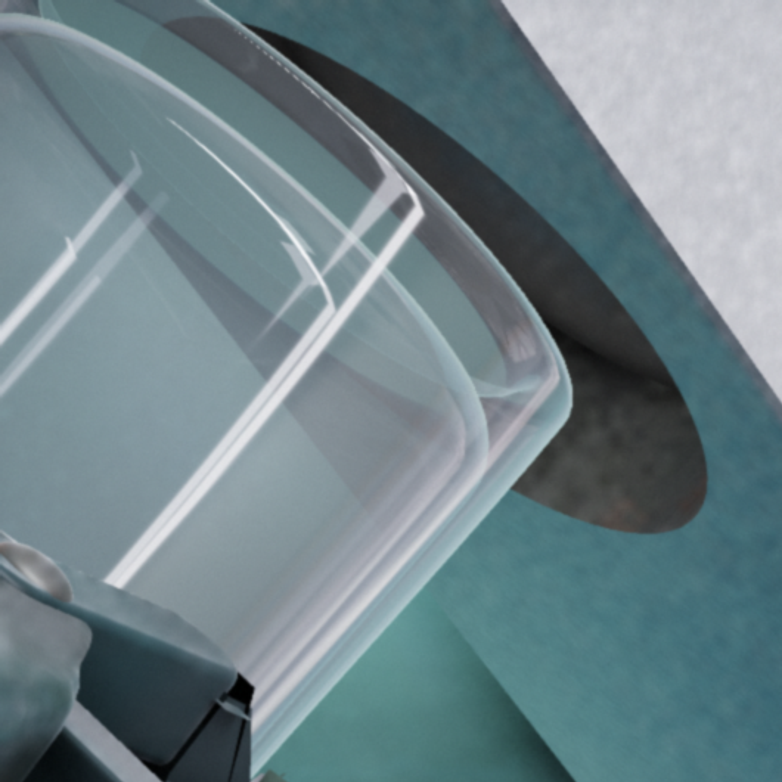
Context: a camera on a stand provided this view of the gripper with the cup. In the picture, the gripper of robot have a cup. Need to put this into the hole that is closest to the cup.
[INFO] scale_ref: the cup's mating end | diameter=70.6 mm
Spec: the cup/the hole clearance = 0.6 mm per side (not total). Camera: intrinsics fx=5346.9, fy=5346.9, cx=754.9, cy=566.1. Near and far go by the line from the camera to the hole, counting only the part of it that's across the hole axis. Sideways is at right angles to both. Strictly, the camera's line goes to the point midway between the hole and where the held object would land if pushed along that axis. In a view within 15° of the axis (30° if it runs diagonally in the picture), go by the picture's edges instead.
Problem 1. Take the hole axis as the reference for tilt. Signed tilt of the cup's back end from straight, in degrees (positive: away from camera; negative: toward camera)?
+7.1°
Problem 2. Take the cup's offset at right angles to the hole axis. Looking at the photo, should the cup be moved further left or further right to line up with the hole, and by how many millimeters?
Further right, 16.3 mm
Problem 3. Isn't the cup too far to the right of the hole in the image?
No
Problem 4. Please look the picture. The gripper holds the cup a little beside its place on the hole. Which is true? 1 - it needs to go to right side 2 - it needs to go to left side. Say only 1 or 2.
1
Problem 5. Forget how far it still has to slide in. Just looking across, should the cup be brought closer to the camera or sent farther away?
farther away
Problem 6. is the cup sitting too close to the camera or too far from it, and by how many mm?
too close to the camera, 17.4 mm
